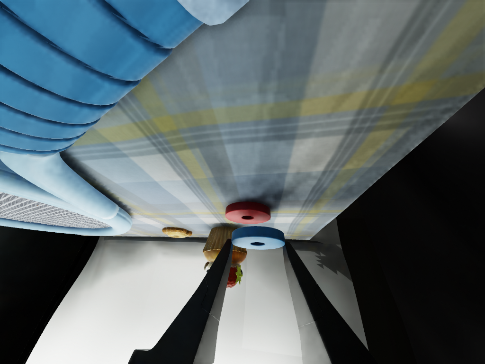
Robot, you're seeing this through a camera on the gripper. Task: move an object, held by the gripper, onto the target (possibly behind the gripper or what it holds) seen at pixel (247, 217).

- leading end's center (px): (257, 234)
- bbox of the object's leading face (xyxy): [232, 225, 284, 240]
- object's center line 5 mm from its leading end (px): (257, 240)
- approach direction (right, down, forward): [0.05, -0.86, 0.51]
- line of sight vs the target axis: 73°
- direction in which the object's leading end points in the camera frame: [0.05, -0.82, 0.57]
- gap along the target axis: 16.7 mm
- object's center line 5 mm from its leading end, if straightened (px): (257, 240)
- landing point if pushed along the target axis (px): (257, 215)
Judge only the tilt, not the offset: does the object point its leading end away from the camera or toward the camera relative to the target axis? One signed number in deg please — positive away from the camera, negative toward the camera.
4
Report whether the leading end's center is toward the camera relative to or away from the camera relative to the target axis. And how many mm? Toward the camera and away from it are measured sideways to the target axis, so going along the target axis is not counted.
Unclear from this view: somewhere between 12.0 mm toward and 2.0 mm away. I'd look again from closer, or from another side.
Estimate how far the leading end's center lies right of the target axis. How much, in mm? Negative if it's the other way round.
9.2
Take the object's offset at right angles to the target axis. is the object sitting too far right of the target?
yes
